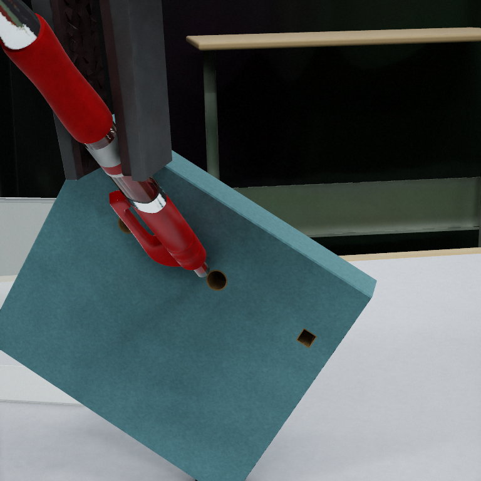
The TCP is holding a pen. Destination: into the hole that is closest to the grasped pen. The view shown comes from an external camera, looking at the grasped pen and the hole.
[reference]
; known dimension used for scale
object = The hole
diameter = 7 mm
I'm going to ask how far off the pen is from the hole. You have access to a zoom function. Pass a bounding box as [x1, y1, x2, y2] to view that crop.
[160, 230, 270, 340]
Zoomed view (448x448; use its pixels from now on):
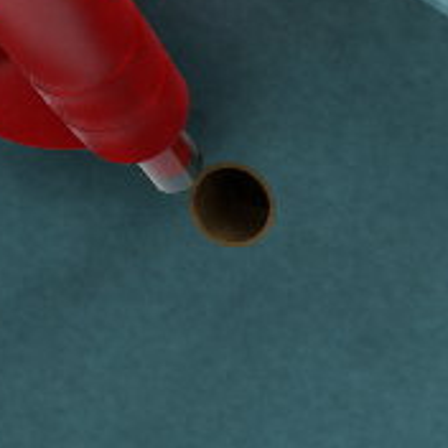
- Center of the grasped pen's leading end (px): [179, 171]
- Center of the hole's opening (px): [231, 205]
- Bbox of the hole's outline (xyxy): [194, 167, 269, 242]
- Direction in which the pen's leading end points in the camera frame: [0.26, 0.43, 0.86]
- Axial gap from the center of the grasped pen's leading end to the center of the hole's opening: 1.6 mm
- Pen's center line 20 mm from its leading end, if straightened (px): [113, 242]

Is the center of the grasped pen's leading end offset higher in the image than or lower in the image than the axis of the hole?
Higher

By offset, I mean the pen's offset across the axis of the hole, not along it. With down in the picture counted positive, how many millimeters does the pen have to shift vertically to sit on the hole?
3.3 mm

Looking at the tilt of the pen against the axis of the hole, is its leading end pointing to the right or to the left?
Right

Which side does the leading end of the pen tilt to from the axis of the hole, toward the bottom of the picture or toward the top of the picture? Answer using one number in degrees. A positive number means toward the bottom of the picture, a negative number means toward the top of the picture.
41

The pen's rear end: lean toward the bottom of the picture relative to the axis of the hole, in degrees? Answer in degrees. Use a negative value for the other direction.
-41
